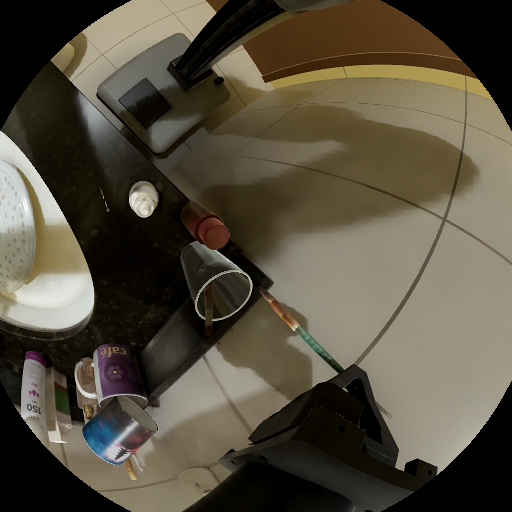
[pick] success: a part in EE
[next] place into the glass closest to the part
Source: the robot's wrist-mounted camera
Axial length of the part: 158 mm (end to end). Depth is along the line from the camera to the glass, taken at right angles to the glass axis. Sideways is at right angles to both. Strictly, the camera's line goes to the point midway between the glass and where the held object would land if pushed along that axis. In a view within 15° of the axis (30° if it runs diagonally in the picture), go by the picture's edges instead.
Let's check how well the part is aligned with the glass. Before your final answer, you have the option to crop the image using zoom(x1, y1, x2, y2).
zoom(160, 160, 330, 330)
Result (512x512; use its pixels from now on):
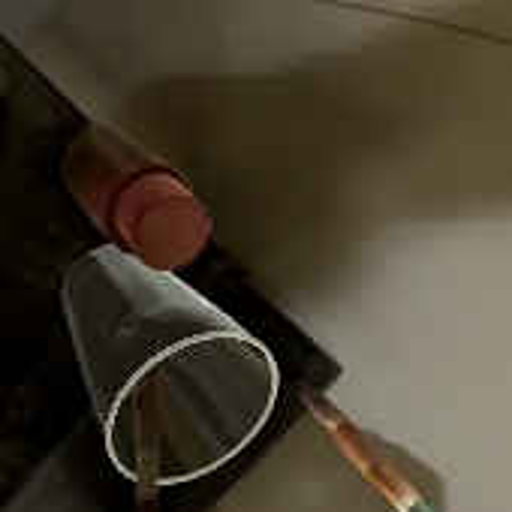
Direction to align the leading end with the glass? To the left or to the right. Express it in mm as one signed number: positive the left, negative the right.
31.8
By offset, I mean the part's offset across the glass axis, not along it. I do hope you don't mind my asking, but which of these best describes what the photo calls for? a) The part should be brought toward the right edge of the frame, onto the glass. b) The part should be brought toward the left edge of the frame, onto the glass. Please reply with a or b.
b
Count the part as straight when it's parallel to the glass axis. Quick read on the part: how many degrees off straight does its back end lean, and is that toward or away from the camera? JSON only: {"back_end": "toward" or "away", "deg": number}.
{"back_end": "away", "deg": 5.6}
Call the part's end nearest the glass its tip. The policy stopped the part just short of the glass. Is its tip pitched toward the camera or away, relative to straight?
Its tip is pitched toward the camera.
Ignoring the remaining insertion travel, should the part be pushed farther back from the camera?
Yes.
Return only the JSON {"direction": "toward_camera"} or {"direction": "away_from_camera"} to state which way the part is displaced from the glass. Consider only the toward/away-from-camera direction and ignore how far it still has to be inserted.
{"direction": "toward_camera"}
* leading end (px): (301, 385)
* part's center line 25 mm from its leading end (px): (354, 440)
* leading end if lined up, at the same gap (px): (239, 471)
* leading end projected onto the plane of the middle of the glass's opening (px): (251, 334)
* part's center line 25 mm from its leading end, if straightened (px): (352, 437)
